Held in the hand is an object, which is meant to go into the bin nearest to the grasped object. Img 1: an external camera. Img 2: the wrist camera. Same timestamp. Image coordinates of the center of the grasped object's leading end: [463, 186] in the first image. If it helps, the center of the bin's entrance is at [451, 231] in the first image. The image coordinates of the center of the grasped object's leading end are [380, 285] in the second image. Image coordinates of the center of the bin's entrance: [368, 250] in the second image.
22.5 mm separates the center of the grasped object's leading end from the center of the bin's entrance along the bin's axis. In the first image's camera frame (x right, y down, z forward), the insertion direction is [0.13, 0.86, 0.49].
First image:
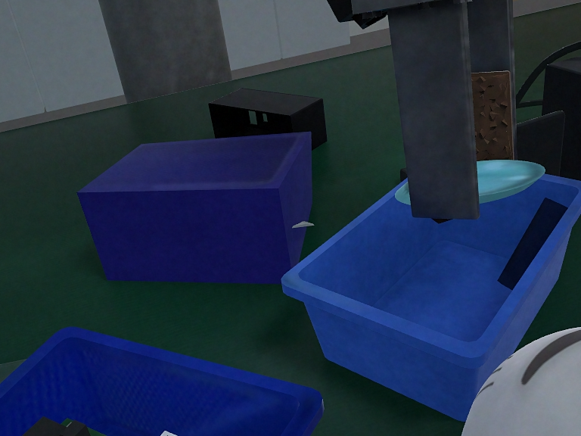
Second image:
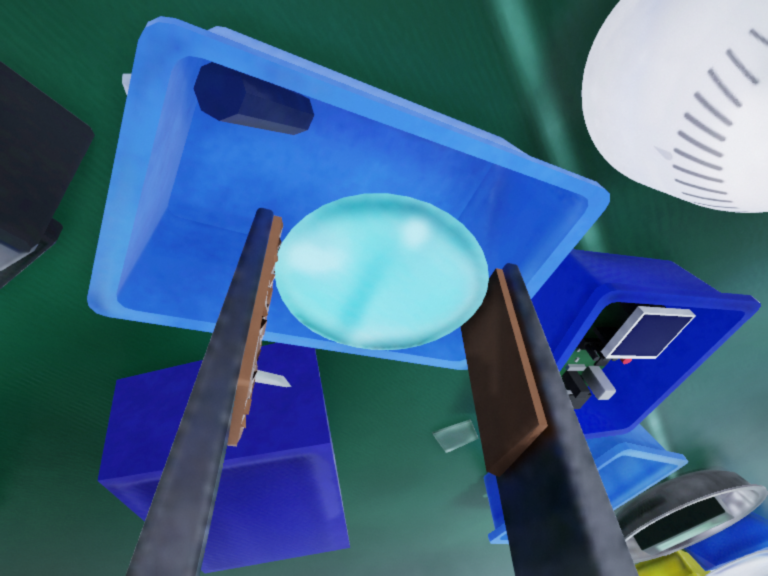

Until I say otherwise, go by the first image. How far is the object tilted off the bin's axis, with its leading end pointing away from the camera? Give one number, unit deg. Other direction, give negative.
-11
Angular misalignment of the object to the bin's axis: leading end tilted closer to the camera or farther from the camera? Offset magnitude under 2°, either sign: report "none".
closer
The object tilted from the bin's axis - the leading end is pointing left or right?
right
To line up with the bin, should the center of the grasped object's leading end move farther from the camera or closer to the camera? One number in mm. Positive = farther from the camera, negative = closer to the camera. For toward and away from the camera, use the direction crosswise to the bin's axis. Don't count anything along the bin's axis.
-1
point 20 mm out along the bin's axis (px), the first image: [452, 193]
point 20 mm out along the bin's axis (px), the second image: [382, 292]
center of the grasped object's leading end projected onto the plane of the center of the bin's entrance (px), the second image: [364, 238]
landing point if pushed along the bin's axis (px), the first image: [463, 229]
